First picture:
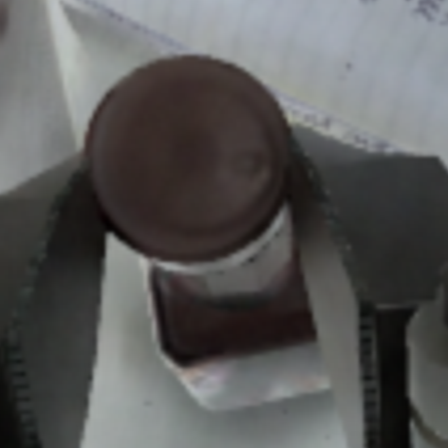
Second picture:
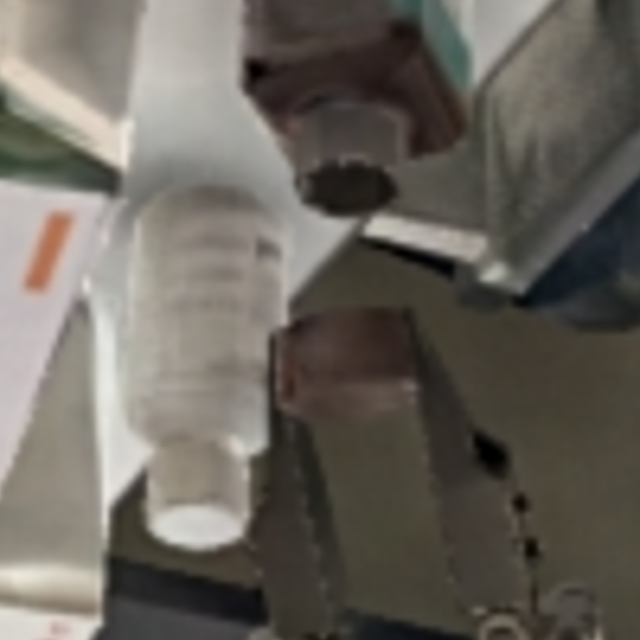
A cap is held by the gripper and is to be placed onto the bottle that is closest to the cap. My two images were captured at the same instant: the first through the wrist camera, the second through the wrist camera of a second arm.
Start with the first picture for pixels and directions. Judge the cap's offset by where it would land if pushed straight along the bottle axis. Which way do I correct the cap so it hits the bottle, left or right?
right
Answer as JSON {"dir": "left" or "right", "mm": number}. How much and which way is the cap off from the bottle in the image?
{"dir": "left", "mm": 3}
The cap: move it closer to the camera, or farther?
Farther
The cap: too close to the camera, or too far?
Too close
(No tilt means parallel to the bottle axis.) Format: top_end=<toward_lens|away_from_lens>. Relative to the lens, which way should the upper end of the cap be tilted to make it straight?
top_end=away_from_lens
